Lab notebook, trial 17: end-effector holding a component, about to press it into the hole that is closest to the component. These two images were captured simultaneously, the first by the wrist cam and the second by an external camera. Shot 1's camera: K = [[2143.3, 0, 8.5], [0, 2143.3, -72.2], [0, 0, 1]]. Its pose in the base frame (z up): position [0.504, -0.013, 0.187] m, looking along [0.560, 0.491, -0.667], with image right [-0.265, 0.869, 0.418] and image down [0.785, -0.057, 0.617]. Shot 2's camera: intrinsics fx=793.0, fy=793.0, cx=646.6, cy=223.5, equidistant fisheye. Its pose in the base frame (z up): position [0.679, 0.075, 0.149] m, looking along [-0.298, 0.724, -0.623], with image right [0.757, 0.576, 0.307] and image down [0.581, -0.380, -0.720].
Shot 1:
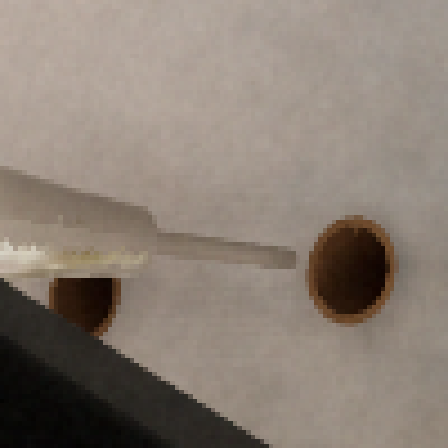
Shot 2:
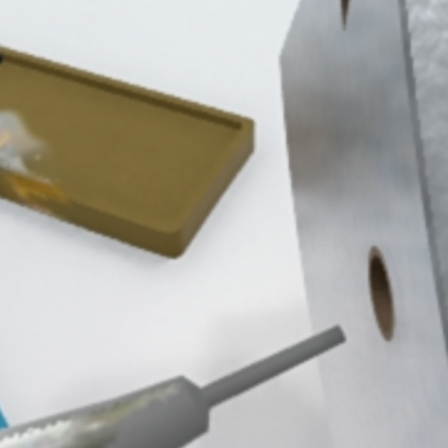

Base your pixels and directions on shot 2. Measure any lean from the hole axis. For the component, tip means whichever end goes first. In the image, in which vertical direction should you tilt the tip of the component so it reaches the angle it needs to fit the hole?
Down

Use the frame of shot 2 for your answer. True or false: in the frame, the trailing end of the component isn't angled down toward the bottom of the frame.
False

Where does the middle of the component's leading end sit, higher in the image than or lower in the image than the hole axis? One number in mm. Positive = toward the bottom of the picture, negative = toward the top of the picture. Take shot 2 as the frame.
3.5

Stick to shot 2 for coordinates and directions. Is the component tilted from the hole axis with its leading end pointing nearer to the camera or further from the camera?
further

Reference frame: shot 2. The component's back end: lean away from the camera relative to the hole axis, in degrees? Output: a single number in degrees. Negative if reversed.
-2

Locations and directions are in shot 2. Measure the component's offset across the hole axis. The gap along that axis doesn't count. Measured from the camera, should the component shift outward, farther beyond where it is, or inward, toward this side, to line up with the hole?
Inward

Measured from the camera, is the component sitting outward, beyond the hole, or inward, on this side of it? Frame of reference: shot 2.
Outward
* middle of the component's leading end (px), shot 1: (290, 259)
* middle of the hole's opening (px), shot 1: (350, 270)
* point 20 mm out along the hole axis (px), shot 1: (221, 236)
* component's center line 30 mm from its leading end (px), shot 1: (25, 228)
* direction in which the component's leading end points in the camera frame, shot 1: [0.86, 0.17, 0.49]
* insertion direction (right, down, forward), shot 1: [0.69, 0.26, 0.67]
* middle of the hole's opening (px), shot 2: (380, 293)
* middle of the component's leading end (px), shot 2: (341, 333)
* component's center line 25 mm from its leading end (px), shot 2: (135, 431)
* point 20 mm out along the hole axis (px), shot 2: (200, 321)
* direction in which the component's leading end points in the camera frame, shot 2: [0.74, -0.36, 0.57]
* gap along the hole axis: 4.9 mm
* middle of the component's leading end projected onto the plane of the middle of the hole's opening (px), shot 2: (384, 325)
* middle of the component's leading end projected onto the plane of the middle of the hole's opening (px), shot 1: (321, 266)
